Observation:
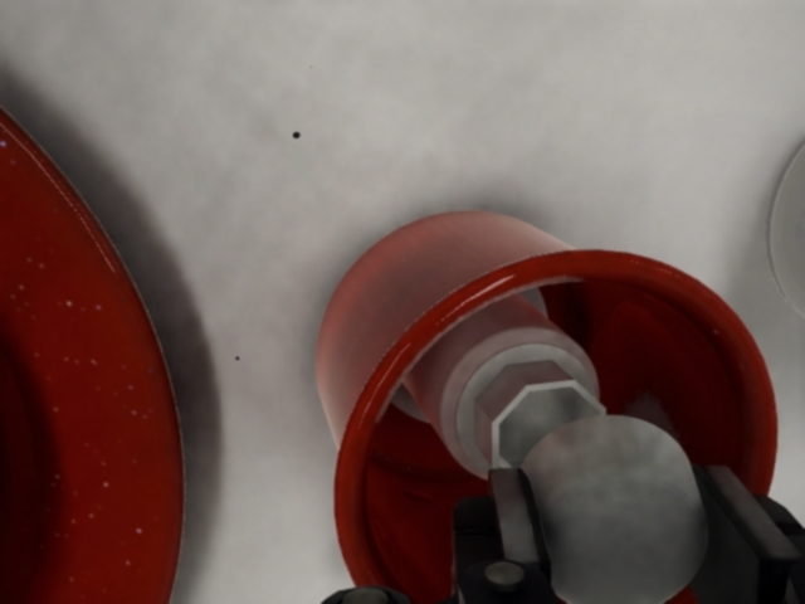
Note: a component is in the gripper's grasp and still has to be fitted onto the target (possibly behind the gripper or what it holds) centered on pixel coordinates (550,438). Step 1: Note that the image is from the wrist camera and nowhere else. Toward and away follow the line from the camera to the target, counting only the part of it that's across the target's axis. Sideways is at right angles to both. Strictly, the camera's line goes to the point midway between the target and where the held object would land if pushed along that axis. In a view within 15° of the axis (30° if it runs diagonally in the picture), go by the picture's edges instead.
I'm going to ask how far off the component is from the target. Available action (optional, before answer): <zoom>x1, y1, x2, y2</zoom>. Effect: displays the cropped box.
<zoom>410, 274, 740, 604</zoom>
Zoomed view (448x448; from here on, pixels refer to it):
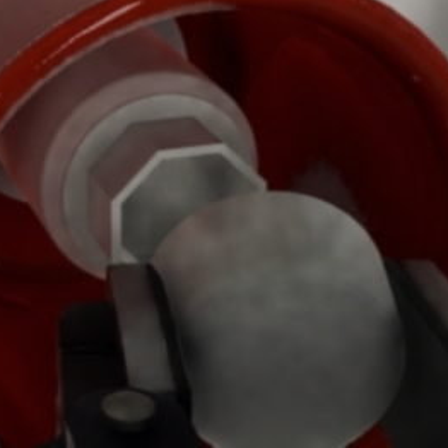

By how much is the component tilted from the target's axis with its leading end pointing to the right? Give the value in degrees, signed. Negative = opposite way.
14.7

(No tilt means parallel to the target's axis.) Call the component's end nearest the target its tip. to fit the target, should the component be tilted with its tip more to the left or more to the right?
left

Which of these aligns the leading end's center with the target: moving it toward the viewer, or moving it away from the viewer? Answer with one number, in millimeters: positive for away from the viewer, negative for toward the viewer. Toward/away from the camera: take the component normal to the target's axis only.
0.0

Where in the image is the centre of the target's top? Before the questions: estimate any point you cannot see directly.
(191, 223)

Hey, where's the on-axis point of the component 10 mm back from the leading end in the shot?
(277, 344)

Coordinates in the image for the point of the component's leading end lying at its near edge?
(191, 214)

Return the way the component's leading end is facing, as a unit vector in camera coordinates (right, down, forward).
[0.02, -0.39, 0.92]

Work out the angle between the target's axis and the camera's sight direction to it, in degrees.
33.1°

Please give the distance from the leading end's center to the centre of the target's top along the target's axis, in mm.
24.3 mm

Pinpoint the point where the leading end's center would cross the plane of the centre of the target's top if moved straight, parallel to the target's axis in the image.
(193, 221)
